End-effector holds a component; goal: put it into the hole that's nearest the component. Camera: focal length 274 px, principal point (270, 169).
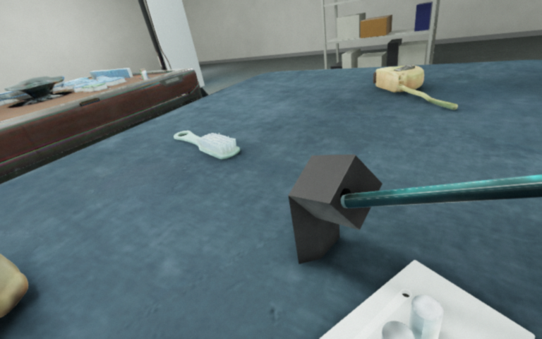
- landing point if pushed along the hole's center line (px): (340, 200)
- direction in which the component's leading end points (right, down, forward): [-0.65, 0.15, 0.75]

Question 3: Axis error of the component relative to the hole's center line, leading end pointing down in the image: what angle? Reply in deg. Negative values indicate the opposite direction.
12

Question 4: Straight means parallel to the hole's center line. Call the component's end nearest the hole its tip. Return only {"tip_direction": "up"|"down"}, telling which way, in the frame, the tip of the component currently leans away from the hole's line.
{"tip_direction": "down"}
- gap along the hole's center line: 2 mm
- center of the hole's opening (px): (346, 195)

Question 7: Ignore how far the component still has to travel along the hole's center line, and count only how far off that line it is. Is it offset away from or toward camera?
Toward
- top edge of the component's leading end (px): (343, 195)
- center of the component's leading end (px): (343, 201)

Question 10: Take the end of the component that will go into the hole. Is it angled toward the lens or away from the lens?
Toward the lens

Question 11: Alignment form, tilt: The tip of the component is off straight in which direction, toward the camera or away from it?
The tip is off straight by 9° toward the camera.
